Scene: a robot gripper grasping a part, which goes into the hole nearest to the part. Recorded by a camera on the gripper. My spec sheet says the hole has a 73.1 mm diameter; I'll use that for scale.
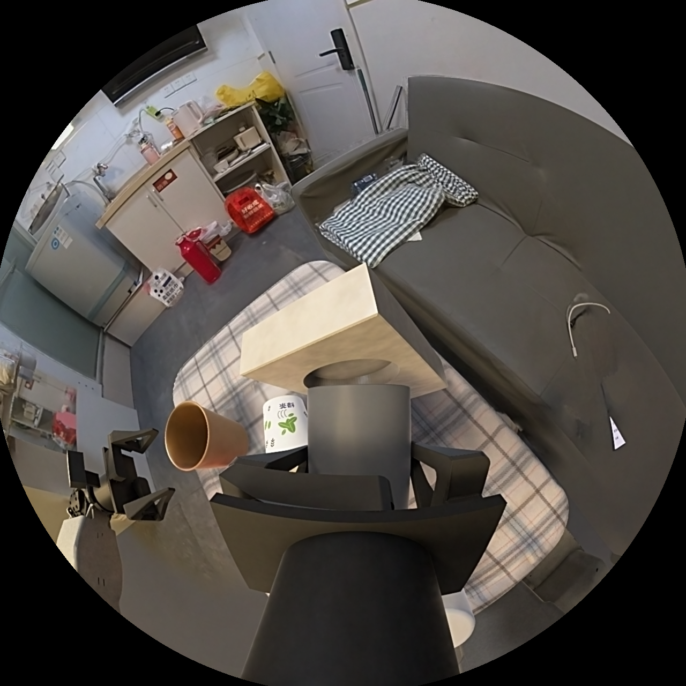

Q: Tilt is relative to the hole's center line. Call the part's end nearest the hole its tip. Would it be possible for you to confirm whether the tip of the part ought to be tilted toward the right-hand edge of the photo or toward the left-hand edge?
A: It ought to be tilted toward the left-hand edge.
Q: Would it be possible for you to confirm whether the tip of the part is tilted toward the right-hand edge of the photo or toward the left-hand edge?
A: It is tilted toward the right-hand edge.
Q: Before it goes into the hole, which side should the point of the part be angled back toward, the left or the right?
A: It should be angled back toward the left.
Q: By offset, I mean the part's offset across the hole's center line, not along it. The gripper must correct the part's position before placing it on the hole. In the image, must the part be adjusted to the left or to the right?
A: To the left
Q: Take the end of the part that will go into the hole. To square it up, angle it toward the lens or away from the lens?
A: Away from the lens
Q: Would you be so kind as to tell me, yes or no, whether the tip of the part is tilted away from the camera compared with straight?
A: No
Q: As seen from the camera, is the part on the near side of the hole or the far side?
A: near
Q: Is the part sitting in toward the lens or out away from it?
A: in
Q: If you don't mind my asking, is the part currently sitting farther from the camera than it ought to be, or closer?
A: closer
